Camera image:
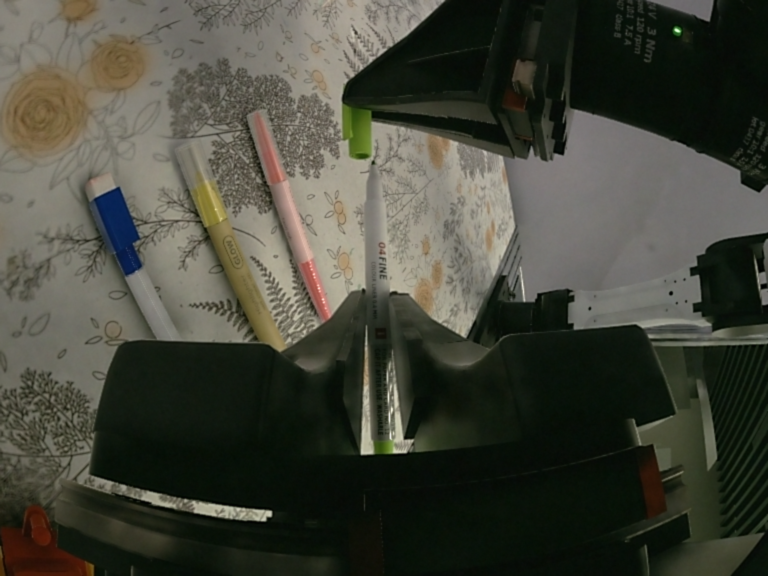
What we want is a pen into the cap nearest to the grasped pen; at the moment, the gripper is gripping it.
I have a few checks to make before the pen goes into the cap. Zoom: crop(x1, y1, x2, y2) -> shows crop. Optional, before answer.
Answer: crop(320, 100, 420, 200)
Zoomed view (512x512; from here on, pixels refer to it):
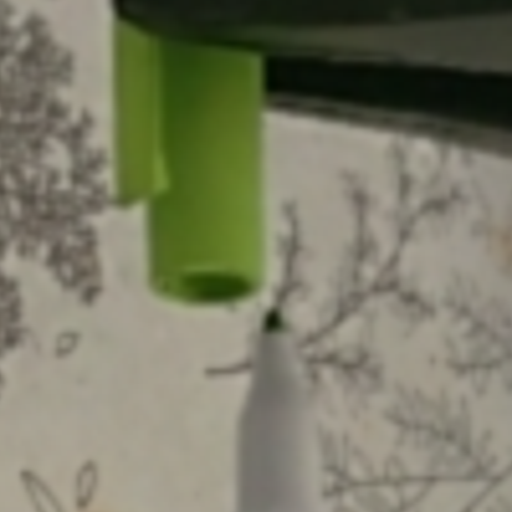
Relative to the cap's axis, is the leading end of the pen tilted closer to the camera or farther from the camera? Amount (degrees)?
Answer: farther, 12°
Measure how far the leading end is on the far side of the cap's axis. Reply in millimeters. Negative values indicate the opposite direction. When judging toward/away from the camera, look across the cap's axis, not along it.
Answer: -2
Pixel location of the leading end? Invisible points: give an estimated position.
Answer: [273, 307]
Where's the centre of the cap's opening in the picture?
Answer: [206, 286]
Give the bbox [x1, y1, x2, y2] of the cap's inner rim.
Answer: [161, 271, 250, 300]
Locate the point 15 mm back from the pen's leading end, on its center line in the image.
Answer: [277, 447]
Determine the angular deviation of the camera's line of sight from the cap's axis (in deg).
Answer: 70°
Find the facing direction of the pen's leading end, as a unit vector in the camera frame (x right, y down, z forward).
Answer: [-0.04, -0.98, 0.19]
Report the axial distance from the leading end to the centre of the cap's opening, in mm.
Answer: 3 mm
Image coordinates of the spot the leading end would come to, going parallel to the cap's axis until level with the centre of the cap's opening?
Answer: [272, 278]
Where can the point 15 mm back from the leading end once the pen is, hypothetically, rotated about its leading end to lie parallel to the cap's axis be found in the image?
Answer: [276, 460]
